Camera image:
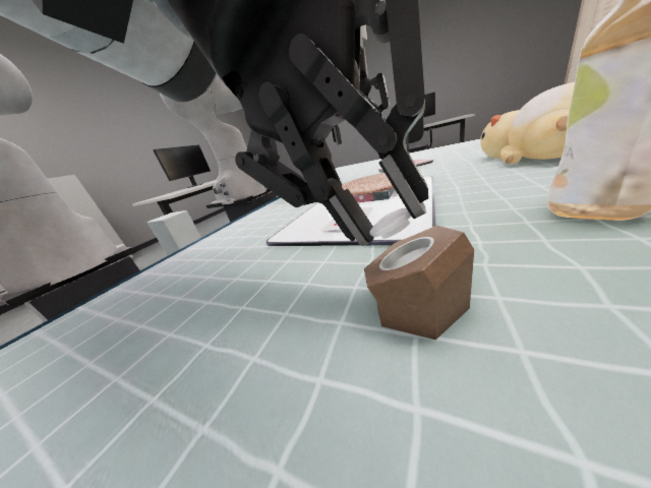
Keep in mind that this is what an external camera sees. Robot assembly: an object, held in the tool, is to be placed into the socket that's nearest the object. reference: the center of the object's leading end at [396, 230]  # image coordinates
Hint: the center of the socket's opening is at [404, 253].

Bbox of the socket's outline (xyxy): [381, 238, 430, 268]
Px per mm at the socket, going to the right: 1.6
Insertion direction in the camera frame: [0.56, 0.82, 0.09]
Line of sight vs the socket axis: 71°
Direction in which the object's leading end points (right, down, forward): [0.56, 0.83, 0.08]
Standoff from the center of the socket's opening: 16 mm
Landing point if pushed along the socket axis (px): [409, 250]
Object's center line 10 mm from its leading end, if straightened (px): [387, 217]
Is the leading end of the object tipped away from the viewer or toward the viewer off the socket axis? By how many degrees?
1° toward
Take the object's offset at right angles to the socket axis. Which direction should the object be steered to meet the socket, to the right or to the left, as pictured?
It should be steered to the left.
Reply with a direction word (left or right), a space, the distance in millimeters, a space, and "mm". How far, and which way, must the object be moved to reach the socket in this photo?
left 3 mm
